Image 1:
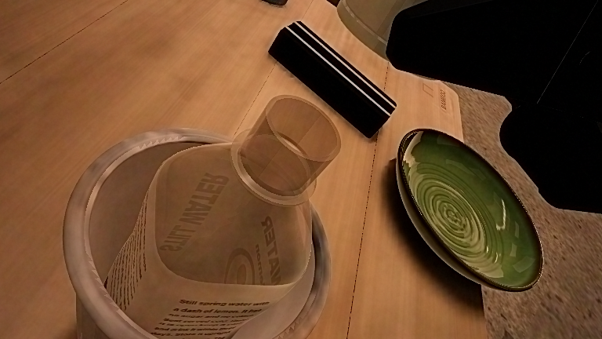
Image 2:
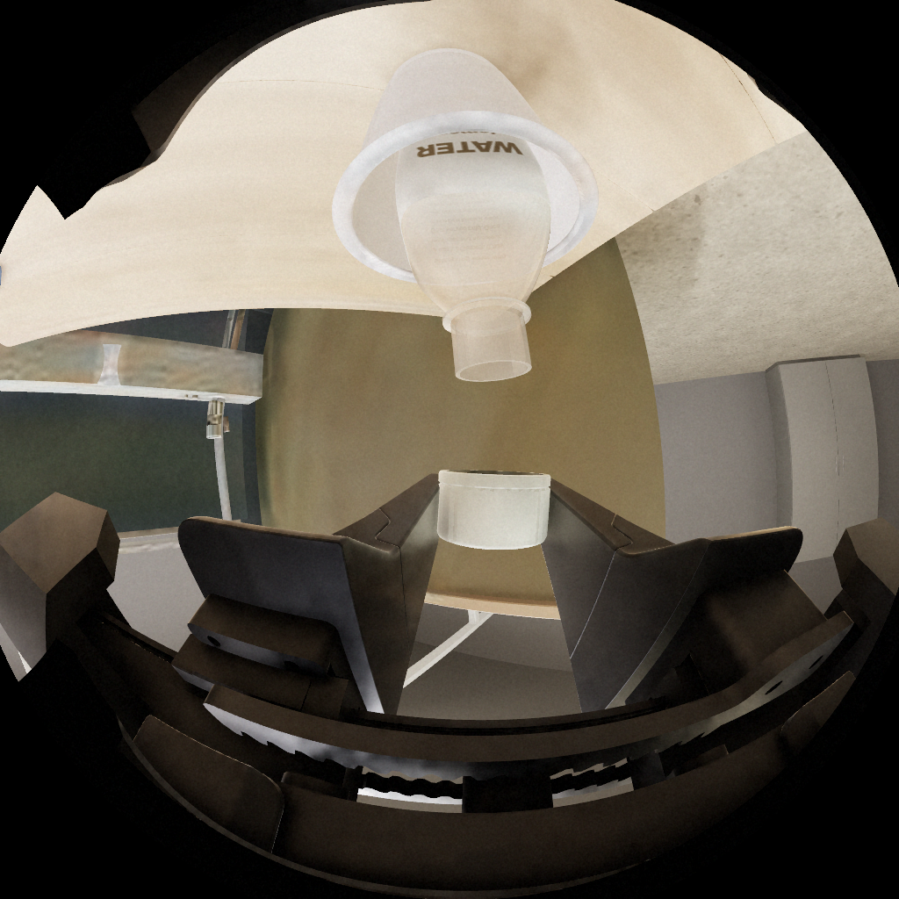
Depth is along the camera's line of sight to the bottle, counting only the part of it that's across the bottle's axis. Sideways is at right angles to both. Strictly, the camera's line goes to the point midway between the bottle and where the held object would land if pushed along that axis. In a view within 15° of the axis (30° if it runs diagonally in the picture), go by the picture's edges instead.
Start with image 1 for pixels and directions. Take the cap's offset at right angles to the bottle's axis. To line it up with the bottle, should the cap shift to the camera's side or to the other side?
the camera's side

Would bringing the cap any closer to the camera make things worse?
No

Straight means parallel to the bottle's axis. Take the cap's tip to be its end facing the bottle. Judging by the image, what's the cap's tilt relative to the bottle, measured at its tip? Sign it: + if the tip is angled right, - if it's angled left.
5.5°

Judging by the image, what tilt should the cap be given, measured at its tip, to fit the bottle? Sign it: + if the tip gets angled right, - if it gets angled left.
-5.5°

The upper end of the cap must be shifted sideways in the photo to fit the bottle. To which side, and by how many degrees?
Right, 5.5°

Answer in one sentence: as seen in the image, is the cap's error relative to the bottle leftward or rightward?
Its error is rightward.

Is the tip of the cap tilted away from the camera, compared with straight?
No

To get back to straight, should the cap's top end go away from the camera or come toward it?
Toward

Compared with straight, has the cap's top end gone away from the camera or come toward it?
Away
